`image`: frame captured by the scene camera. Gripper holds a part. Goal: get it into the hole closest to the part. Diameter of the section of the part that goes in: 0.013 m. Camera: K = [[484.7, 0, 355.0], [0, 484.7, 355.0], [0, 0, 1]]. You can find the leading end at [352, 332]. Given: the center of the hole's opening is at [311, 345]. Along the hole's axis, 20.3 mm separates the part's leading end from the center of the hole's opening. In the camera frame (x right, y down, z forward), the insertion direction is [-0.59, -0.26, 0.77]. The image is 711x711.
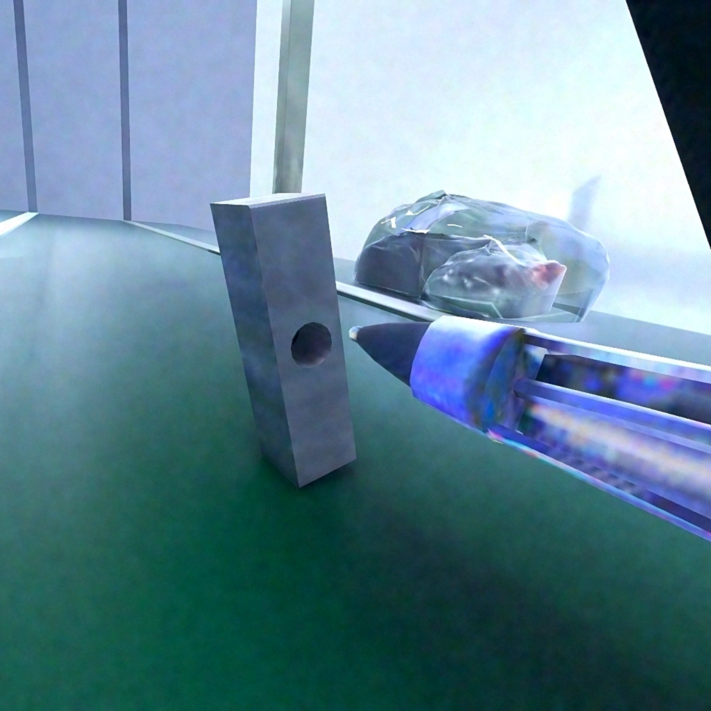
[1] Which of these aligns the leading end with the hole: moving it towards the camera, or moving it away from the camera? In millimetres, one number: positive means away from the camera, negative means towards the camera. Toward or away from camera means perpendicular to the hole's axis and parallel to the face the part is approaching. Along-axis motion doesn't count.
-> 3.6
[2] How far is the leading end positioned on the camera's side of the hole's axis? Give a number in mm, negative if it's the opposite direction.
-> 3.6
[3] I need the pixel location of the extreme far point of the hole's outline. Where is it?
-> [329, 352]
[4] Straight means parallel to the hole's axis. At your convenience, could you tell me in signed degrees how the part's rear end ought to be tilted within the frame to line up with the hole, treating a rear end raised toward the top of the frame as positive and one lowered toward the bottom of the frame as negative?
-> -2°
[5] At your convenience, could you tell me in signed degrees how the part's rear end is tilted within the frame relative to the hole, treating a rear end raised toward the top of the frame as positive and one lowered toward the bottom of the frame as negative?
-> +2°
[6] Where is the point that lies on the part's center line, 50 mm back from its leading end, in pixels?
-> [512, 385]
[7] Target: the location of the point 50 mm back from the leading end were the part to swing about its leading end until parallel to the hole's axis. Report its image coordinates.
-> [506, 391]
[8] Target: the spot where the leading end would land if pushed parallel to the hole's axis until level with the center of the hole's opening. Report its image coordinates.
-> [312, 317]
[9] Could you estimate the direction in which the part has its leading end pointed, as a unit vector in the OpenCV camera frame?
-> [-0.61, -0.23, 0.76]
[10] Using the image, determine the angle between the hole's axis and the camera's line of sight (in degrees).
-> 35 degrees
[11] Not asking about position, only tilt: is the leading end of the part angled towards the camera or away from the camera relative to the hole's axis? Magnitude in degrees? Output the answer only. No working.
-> Towards, 1 degree
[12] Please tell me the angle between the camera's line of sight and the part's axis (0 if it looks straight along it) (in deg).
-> 40 degrees
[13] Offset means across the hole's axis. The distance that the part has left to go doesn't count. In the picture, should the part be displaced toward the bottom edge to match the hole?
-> Yes
